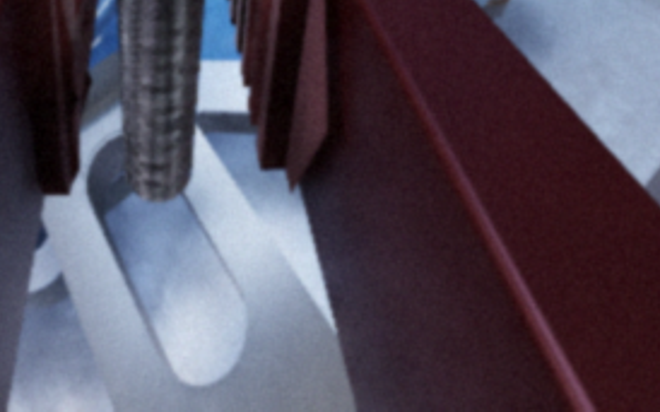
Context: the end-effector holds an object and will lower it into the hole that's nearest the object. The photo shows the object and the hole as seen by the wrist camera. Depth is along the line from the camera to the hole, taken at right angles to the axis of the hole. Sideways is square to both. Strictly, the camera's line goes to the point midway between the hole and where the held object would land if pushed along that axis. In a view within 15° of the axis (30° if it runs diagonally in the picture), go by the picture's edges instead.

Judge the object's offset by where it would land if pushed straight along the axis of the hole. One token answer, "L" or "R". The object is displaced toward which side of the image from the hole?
R
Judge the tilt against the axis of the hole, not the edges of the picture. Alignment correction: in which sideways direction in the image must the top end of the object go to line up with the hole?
Left
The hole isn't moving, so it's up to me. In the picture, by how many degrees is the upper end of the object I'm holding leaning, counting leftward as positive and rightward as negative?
-13°
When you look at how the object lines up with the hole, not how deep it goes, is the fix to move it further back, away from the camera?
No
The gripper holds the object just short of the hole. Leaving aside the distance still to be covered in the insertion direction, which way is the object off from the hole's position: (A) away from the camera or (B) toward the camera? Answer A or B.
A
